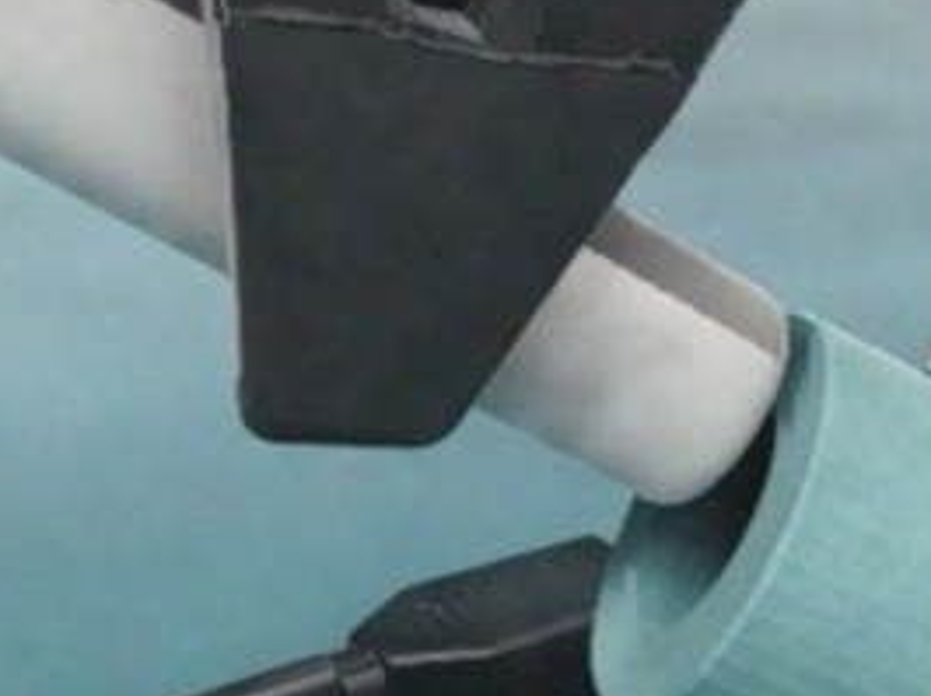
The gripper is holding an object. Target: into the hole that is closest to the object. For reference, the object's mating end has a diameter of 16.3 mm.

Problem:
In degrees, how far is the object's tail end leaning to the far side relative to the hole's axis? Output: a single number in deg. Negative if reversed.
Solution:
-2

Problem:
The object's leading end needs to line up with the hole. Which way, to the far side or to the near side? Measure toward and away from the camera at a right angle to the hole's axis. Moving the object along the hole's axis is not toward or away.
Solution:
Near side

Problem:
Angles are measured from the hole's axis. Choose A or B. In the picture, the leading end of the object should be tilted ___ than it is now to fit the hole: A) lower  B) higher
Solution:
B
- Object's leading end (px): (728, 407)
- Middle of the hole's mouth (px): (704, 508)
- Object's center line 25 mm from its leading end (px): (405, 226)
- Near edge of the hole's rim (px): (747, 531)
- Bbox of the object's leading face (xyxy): [660, 305, 798, 513]
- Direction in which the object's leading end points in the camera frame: [0.77, 0.46, 0.44]
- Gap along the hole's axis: 1 mm
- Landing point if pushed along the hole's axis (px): (744, 415)
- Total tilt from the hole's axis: 3°
